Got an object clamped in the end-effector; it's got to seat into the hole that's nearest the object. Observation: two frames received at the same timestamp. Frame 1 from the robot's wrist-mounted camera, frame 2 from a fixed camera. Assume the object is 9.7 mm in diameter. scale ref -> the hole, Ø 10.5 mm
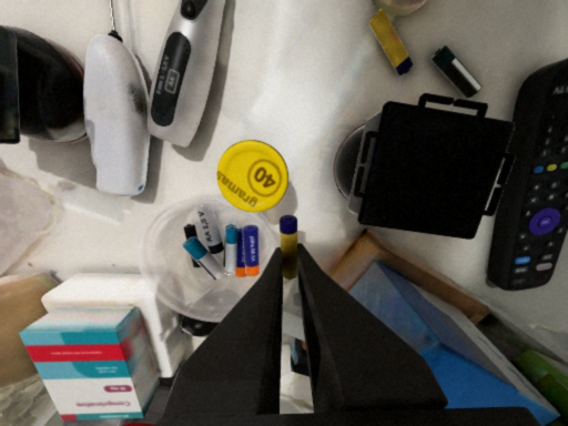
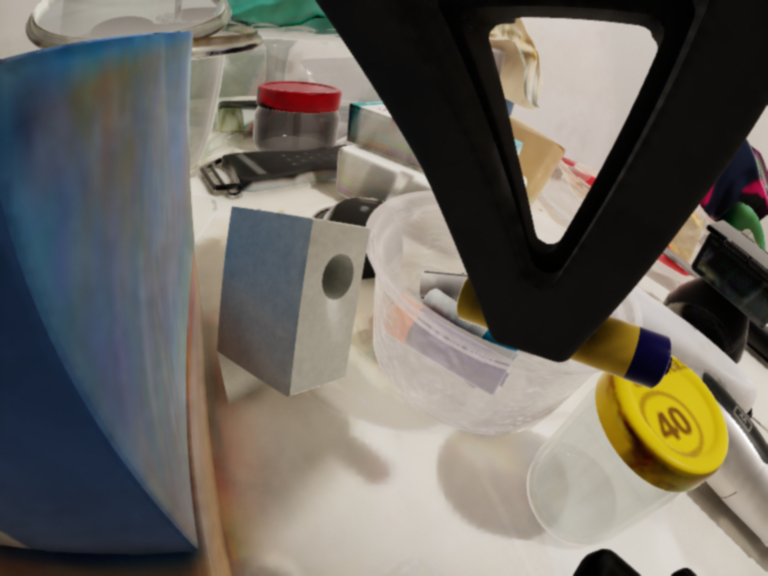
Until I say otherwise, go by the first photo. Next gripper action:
Swing the object's back end 4° toward the camera, pivoting on its leading end. Move the object 6 mm right. Then slide it straight in.
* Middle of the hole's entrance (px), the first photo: (299, 299)
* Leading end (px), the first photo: (290, 274)
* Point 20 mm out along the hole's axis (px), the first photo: (299, 281)
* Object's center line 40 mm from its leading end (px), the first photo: (288, 219)
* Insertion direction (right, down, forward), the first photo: [0.03, 0.83, 0.55]
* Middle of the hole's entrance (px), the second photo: (338, 276)
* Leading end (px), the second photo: (465, 295)
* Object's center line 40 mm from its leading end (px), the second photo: (659, 362)
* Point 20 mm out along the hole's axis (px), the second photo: (414, 299)
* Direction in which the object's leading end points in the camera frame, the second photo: [-0.82, -0.29, 0.50]
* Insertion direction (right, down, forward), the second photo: [-0.81, -0.23, 0.53]
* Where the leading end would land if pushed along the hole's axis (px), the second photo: (355, 266)
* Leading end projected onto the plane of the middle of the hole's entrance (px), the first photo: (290, 299)
